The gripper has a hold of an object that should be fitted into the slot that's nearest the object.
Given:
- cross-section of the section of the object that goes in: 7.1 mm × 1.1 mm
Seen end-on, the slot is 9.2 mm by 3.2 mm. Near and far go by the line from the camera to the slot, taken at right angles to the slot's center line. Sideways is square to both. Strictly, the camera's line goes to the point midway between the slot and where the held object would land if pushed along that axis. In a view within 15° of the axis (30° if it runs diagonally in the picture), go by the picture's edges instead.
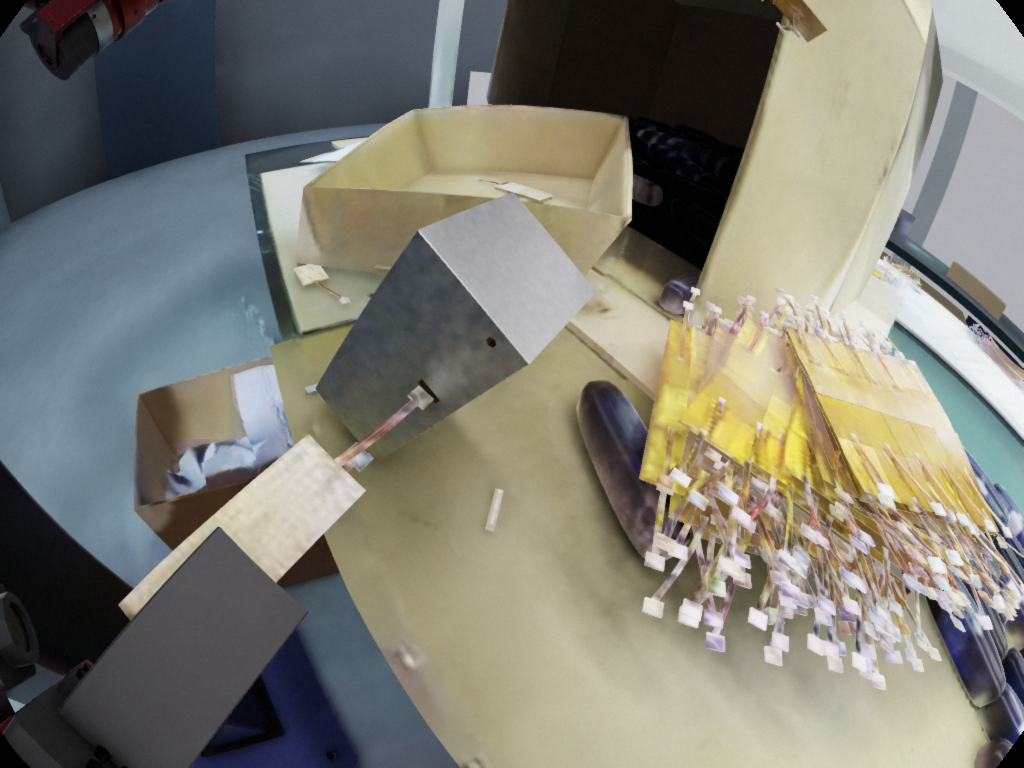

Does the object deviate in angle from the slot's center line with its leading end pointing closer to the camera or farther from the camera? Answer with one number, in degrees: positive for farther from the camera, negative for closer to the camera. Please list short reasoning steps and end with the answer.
Leading end at (426, 392)
50 mm back along its center line: (320, 483)
If it were straight, that would be at (319, 489)
The difference has a component of 4.0 px closer to the camera
At about 0.91 px/mm, that's 4.0 / 0.91 = 4.4 mm
Its back end leans asin(4.4 / 50) = 5° that way, so its leading end points farther from the camera
=> +5
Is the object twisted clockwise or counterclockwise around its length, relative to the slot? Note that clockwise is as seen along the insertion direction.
counterclockwise
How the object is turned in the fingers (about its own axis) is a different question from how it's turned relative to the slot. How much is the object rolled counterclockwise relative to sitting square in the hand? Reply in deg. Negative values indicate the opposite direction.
+13
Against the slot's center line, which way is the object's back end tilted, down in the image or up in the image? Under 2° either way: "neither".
neither
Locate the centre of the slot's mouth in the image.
(428, 391)
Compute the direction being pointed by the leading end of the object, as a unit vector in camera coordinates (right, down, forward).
[0.46, -0.48, 0.75]
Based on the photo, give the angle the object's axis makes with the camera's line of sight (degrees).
51
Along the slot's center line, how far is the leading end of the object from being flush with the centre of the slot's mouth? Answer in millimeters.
1.1 mm
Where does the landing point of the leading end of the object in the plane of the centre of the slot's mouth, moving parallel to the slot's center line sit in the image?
(428, 391)
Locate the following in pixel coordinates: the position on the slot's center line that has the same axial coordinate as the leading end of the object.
(426, 393)
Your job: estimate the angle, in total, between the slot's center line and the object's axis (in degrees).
5
